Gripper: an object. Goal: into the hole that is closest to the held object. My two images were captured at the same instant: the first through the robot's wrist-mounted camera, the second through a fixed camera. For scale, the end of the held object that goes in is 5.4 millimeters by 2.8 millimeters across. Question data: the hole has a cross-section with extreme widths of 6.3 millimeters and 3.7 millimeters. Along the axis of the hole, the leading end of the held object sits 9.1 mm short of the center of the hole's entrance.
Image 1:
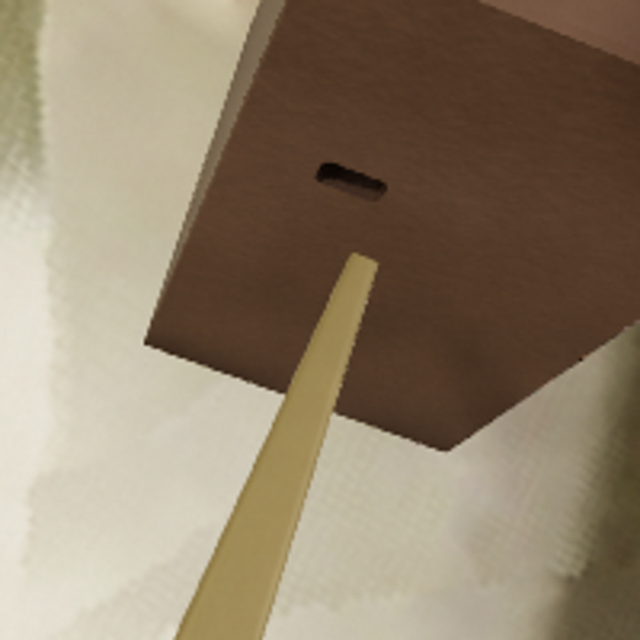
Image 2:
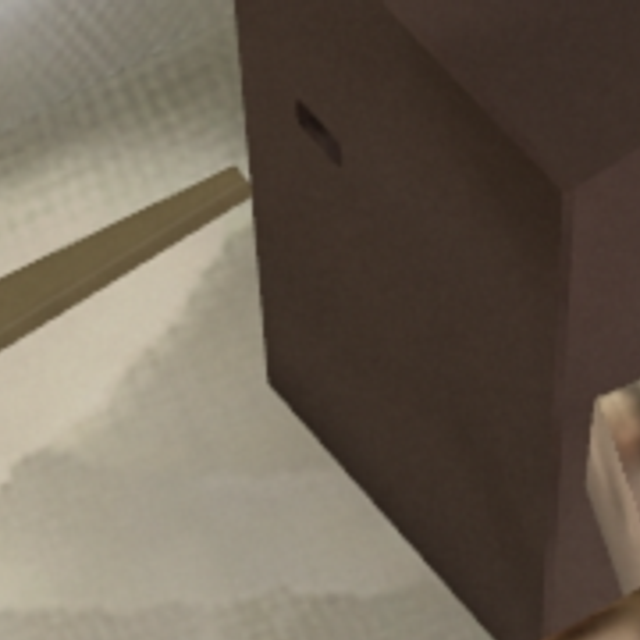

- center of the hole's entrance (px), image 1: (350, 182)
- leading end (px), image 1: (363, 261)
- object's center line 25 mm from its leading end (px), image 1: (262, 526)
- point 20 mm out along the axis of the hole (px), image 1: (290, 382)
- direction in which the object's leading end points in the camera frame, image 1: [0.36, -0.90, 0.26]
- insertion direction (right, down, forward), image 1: [0.29, -0.92, 0.25]
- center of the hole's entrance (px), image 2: (319, 133)
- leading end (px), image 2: (243, 180)
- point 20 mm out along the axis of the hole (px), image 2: (121, 259)
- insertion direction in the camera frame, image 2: [0.81, -0.55, 0.21]
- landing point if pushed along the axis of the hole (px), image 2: (334, 122)
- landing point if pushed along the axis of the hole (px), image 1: (389, 169)

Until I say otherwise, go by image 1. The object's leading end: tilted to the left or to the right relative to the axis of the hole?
right

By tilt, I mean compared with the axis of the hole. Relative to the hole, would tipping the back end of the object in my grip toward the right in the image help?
Yes

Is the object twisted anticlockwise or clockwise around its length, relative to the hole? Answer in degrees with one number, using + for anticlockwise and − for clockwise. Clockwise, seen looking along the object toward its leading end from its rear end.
+0.9

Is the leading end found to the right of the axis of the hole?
yes

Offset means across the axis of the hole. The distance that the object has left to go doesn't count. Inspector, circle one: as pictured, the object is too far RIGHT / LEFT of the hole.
Right

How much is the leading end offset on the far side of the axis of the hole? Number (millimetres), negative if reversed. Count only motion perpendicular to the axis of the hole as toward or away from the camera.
-3.5

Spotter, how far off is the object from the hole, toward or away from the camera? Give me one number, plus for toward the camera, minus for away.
+3.5 mm

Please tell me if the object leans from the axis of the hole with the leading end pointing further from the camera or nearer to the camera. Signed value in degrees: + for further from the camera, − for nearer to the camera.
+0.8
